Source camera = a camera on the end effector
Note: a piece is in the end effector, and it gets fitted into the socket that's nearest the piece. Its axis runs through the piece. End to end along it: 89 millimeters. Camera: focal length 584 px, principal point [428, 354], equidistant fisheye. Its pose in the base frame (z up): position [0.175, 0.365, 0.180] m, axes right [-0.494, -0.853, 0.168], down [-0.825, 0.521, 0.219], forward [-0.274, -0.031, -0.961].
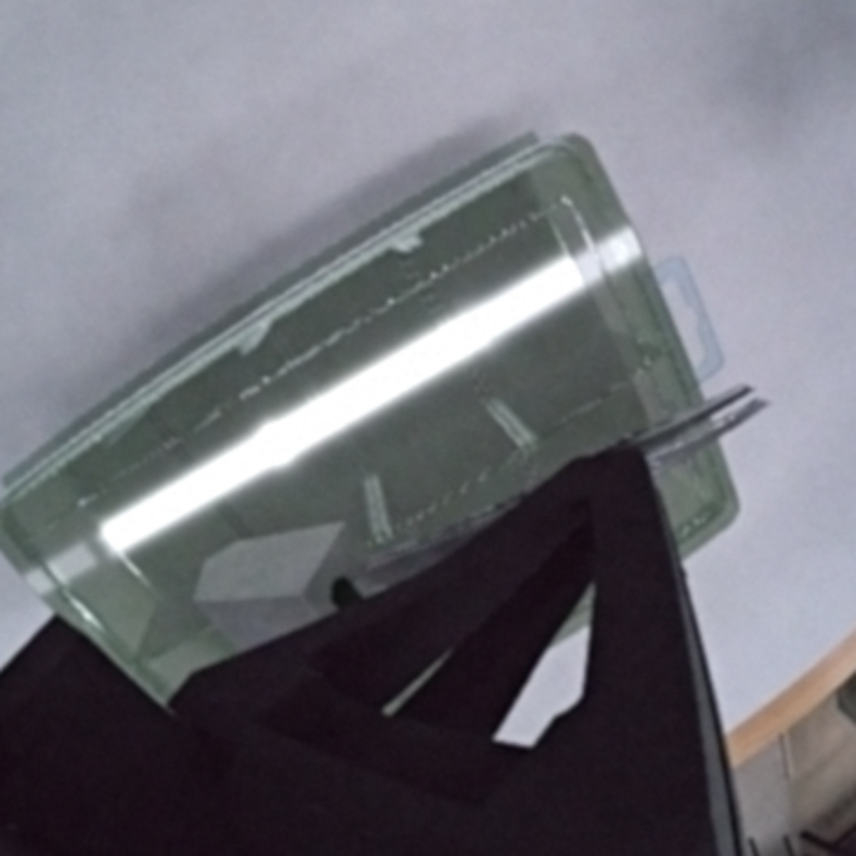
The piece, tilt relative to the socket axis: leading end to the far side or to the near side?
near side
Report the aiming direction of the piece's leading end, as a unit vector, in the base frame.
[0.01, 0.98, -0.22]
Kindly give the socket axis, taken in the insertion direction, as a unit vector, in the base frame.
[0.00, 0.85, -0.53]
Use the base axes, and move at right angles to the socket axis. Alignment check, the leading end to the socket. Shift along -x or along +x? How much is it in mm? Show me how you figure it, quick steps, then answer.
Move toward the bottom of the picture ≈ 3.8 mm, along [-0.72, 0.37, 0.58]
Move to the far side ≈ 0.9 mm, along [-0.69, -0.38, -0.61]
x: 3.8 × -0.72 + 0.9 × -0.69 = -3.4 mm
So: 3.4 mm -x
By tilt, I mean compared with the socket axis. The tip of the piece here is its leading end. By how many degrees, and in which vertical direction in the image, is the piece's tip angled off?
13° down
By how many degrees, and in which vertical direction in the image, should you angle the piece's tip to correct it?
13° up
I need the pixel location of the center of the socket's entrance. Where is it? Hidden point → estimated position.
[348, 600]
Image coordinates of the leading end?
[354, 581]
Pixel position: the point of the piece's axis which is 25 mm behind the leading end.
[463, 538]
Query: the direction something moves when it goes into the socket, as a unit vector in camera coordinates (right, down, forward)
[-0.81, 0.32, 0.49]
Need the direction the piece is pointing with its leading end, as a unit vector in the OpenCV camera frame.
[-0.88, 0.45, 0.17]
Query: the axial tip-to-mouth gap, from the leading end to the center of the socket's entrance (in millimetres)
3.1
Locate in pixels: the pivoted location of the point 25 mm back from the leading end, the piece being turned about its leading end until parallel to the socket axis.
[456, 567]
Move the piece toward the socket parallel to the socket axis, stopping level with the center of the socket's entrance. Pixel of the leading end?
[343, 583]
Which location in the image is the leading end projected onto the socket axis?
[359, 599]
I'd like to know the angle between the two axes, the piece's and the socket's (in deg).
20
